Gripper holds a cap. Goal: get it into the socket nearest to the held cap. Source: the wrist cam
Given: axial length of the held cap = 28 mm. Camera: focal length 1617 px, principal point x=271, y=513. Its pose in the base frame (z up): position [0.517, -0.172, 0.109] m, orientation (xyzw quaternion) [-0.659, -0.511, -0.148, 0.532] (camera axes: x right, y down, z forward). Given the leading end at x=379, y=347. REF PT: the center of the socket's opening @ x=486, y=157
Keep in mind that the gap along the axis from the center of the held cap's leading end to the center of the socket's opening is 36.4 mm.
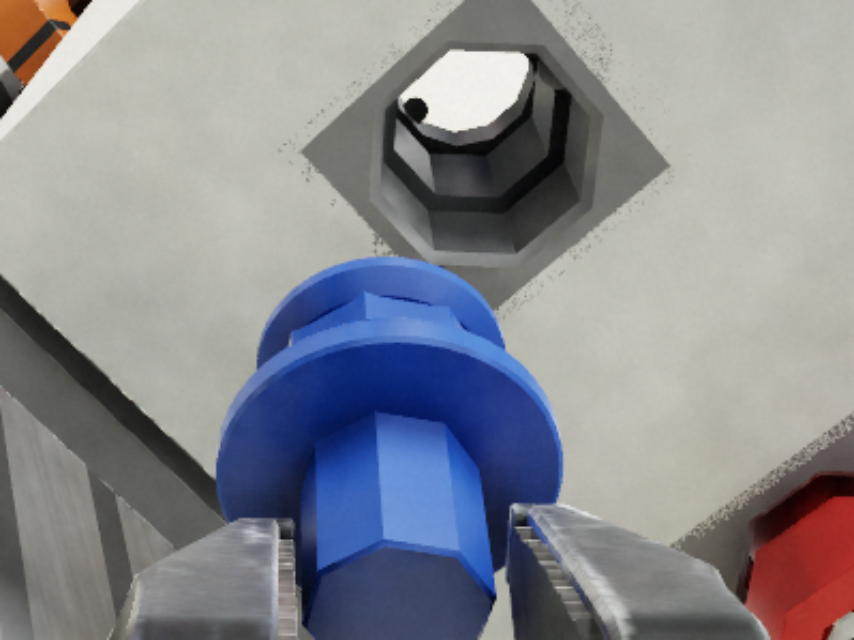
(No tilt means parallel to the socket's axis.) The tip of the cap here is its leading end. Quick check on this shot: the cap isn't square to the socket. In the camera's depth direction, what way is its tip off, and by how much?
Toward the camera, 13°

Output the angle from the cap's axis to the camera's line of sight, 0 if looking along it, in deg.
35

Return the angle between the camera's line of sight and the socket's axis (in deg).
16

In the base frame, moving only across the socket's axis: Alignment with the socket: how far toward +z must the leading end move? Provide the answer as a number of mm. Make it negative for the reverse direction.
10.6

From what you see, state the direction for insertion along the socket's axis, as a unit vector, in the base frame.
[-0.67, 0.74, -0.06]

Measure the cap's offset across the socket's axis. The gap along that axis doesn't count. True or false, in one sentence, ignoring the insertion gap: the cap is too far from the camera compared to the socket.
True, it is too far from the camera.

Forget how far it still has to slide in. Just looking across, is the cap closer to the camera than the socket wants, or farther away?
farther away

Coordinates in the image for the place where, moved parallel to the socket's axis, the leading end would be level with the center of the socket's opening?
x=372, y=203

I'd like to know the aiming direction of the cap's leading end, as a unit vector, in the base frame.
[-0.80, 0.59, 0.07]
